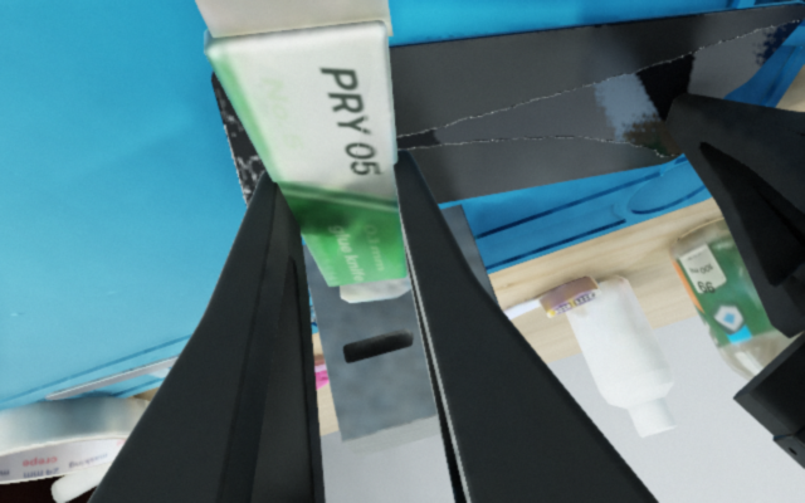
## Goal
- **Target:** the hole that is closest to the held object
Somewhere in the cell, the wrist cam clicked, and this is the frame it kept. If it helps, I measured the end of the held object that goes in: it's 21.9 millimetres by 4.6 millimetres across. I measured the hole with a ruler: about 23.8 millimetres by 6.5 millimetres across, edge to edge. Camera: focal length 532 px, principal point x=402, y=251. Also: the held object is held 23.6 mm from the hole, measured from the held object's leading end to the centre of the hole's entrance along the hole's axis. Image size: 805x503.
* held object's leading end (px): x=375, y=300
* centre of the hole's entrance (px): x=379, y=345
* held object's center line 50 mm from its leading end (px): x=354, y=217
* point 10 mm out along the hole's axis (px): x=376, y=336
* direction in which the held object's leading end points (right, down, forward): [0.04, 0.43, 0.90]
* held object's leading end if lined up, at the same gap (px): x=372, y=322
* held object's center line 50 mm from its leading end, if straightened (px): x=355, y=216
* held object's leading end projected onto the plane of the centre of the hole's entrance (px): x=381, y=325
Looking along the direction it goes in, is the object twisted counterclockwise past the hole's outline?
No.
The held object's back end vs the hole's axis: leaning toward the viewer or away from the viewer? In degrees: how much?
0 degrees
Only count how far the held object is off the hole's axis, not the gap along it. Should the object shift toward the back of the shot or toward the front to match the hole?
Toward the front
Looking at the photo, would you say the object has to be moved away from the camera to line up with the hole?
No
